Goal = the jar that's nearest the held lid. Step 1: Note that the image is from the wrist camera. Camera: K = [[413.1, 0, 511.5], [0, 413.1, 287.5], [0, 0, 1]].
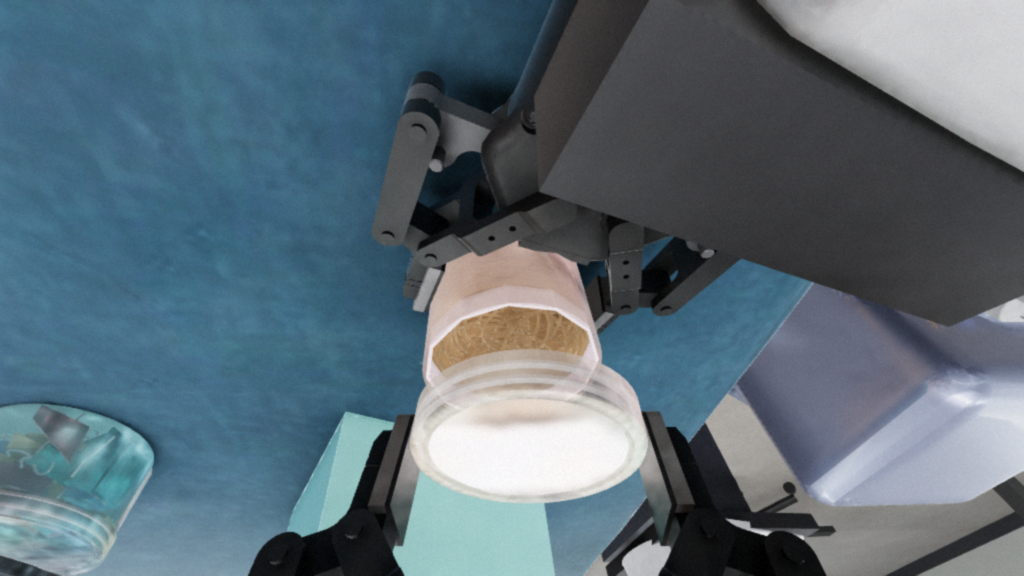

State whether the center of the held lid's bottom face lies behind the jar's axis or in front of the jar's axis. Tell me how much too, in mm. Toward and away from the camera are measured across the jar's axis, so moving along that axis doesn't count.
3 mm in front
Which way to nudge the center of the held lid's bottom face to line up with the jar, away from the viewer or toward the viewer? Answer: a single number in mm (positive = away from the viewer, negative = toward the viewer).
3
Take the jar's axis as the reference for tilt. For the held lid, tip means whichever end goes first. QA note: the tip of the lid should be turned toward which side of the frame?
Left
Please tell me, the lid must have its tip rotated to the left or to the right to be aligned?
To the left.
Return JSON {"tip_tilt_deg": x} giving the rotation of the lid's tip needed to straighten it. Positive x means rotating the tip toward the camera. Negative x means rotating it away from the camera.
{"tip_tilt_deg": -2}
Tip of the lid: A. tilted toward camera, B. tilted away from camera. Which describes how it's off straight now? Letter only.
A
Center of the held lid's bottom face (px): [527, 419]
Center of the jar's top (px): [510, 369]
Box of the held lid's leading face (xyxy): [417, 349, 638, 468]
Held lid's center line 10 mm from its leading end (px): [527, 444]
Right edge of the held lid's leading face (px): [638, 415]
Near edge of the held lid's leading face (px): [518, 349]
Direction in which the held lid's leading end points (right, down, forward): [0.01, -0.67, 0.74]
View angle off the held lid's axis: 60°
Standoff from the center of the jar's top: 28 mm
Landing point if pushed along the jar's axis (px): [519, 363]
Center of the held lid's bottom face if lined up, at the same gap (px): [517, 425]
